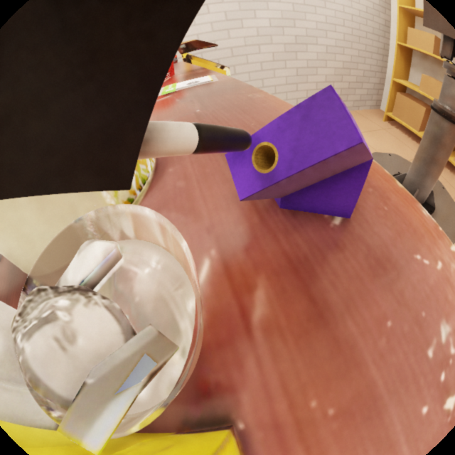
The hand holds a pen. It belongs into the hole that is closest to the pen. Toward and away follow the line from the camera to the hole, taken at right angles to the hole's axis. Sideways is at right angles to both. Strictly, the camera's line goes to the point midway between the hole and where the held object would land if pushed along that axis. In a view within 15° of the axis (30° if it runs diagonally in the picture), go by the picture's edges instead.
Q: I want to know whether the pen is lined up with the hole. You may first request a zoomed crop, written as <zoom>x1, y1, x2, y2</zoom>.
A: <zoom>150, 80, 300, 230</zoom>
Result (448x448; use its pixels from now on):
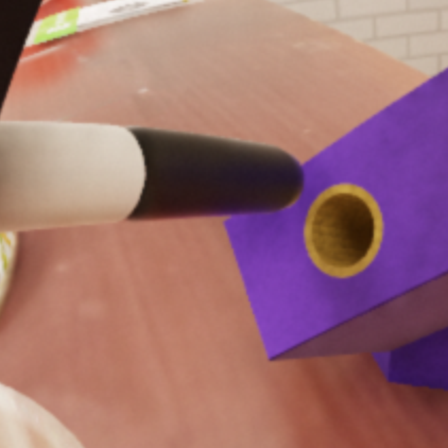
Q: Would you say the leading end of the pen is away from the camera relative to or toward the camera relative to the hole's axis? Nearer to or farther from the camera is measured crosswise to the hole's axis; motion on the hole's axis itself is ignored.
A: away
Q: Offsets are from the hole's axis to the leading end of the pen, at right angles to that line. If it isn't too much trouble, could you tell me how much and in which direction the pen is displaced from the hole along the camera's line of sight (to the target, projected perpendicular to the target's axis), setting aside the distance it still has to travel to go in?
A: 5.7 mm away from the camera
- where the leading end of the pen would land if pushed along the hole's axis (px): (317, 188)
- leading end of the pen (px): (283, 180)
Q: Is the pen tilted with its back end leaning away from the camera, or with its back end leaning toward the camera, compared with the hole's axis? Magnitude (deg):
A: toward, 6.6 degrees
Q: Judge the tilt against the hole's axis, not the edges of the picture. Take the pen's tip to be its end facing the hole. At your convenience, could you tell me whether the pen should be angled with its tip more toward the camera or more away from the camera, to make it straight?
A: Toward
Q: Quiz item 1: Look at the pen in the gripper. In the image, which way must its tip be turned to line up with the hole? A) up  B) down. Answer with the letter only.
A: B
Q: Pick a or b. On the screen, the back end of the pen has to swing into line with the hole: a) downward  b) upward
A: b
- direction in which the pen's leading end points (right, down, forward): [0.64, -0.29, 0.72]
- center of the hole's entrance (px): (341, 230)
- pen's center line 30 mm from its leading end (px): (104, 174)
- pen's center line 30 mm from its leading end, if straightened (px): (88, 142)
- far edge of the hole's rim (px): (312, 222)
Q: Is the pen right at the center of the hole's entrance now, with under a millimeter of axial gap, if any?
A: no
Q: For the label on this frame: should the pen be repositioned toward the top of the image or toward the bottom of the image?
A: Bottom
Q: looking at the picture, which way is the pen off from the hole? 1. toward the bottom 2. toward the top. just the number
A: 2
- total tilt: 8.8 degrees
